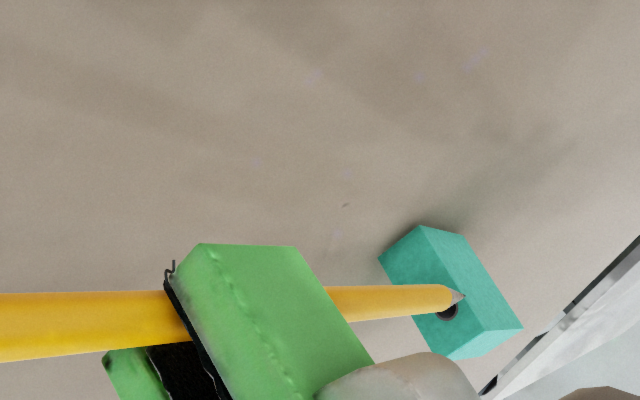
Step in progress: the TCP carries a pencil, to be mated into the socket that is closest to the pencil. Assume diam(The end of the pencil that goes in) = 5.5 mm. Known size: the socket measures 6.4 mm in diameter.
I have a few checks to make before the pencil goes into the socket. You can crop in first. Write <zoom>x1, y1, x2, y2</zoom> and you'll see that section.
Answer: <zoom>410, 220, 540, 350</zoom>
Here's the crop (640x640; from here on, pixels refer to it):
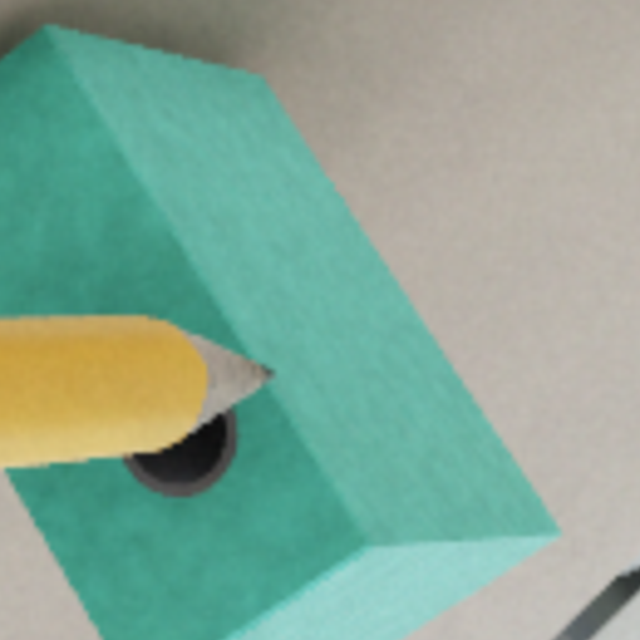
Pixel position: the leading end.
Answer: (270, 374)
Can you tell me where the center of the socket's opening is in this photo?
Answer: (176, 431)
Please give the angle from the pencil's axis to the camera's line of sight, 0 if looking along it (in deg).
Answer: 19
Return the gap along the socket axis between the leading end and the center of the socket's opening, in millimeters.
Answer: 0.8
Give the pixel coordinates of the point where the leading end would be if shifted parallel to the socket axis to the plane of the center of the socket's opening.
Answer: (276, 374)
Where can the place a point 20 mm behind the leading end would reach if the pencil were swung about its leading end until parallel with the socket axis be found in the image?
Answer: (128, 367)
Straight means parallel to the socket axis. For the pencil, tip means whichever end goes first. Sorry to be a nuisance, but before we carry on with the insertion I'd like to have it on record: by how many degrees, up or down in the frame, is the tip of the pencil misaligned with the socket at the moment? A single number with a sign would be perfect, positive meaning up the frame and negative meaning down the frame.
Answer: +2°
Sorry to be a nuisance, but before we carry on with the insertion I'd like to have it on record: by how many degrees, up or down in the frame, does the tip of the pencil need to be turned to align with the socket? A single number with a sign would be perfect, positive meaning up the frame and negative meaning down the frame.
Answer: -2°
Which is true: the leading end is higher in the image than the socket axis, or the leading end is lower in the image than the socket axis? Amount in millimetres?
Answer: 3.5 mm higher
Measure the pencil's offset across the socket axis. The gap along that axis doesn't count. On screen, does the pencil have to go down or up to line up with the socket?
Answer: Down
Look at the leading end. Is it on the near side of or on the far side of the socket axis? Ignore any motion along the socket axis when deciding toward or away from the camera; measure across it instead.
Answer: near side
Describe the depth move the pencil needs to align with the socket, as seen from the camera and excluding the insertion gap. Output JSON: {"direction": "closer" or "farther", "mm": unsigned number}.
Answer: {"direction": "farther", "mm": 6.3}
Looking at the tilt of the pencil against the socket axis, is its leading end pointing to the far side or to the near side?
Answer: far side
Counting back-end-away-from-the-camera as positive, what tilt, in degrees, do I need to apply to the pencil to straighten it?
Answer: 3 degrees
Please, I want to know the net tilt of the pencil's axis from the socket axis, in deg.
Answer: 3
